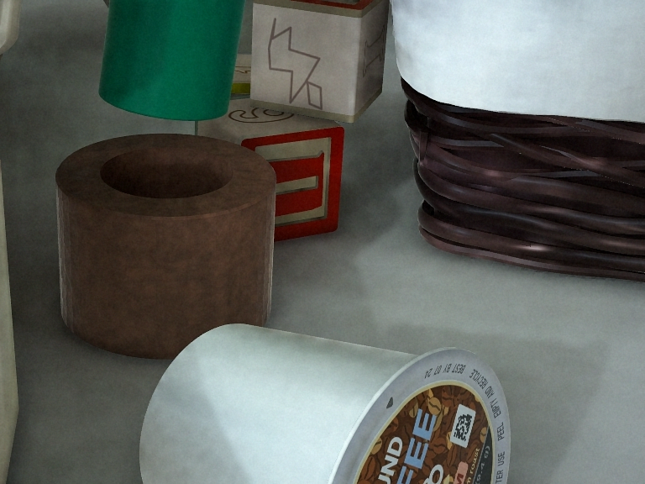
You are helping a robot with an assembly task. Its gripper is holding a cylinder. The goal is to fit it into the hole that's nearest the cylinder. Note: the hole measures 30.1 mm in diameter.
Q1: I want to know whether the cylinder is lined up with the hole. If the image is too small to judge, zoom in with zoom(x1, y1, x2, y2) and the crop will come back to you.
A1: zoom(50, 0, 340, 290)
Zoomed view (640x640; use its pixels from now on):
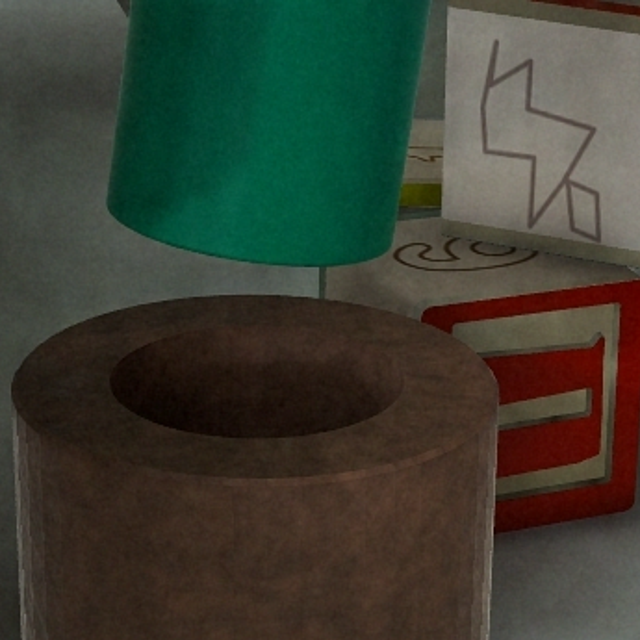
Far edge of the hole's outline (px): (257, 324)
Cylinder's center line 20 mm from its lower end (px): (276, 25)
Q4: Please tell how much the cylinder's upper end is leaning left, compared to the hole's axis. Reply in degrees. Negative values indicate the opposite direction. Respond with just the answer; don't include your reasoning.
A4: -7
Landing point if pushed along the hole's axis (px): (250, 379)
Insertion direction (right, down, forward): [-0.06, 0.90, 0.43]
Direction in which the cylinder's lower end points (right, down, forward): [-0.17, 0.92, 0.34]
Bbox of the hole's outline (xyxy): [109, 325, 404, 438]
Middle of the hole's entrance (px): (257, 379)
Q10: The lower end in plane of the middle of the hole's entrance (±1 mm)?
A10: No
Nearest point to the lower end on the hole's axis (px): (258, 225)
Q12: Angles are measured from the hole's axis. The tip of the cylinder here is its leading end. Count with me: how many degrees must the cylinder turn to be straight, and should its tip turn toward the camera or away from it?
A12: 5 degrees, away from the camera.
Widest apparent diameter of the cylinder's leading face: 289 px
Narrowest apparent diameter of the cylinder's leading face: 73 px
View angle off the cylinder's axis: 75°
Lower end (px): (250, 225)
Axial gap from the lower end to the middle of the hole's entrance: 16.5 mm
